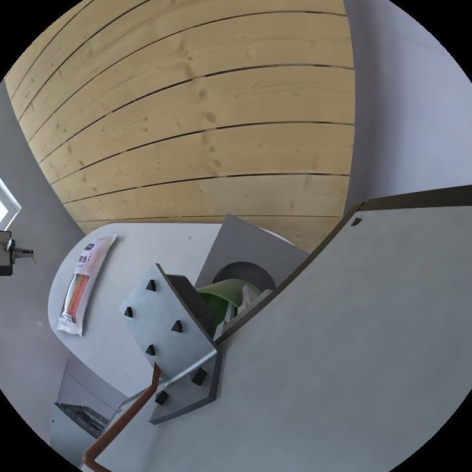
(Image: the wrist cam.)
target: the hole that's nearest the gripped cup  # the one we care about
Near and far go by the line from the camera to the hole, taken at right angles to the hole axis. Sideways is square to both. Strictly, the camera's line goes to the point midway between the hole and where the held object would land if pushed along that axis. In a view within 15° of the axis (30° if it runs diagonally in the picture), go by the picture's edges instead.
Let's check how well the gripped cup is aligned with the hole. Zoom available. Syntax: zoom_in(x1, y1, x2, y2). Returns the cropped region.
zoom_in(150, 220, 330, 400)
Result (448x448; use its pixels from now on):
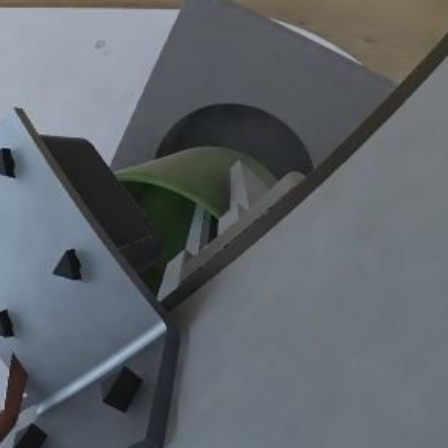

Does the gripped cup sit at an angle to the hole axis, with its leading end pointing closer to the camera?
no

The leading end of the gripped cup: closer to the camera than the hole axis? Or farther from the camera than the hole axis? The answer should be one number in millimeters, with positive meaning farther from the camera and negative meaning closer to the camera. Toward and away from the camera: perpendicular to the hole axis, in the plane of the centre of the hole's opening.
19.7

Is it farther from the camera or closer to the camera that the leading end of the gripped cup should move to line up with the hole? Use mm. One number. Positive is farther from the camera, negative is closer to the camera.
-19.7

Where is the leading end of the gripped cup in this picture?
(211, 226)

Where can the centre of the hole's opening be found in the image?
(231, 185)

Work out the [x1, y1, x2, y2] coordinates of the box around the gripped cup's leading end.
[135, 146, 294, 300]

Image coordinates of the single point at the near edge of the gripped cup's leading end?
(256, 160)

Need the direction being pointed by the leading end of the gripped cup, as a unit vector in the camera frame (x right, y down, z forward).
[0.24, 0.12, 0.96]

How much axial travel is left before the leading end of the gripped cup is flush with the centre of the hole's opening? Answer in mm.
8.2 mm

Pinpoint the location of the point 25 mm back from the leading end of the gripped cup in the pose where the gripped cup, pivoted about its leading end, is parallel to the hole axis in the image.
(196, 249)

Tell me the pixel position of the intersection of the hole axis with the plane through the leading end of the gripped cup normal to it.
(227, 191)

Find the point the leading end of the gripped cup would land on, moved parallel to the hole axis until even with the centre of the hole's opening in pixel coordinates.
(215, 220)
